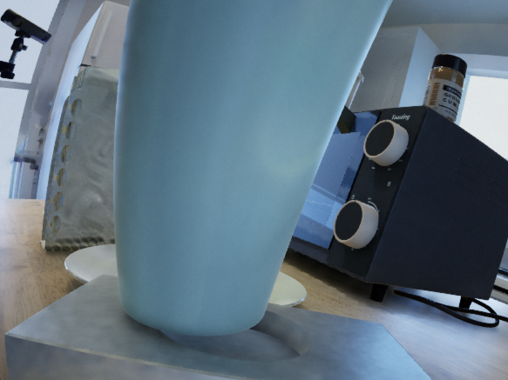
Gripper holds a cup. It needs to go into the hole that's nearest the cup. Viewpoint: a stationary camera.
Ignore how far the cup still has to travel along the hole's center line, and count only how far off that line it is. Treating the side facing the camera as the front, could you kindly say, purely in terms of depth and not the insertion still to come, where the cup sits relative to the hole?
Behind it
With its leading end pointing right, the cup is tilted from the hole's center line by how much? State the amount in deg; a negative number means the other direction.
1.3
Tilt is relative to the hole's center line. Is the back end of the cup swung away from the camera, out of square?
No
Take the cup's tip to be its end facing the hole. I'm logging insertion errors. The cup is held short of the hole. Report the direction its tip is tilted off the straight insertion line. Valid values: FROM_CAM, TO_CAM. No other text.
FROM_CAM
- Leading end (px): (192, 302)
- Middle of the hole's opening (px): (234, 325)
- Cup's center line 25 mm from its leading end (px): (201, 236)
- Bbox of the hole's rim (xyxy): [154, 300, 311, 360]
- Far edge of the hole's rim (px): (233, 302)
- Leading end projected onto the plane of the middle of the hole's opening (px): (191, 313)
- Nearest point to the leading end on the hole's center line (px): (236, 313)
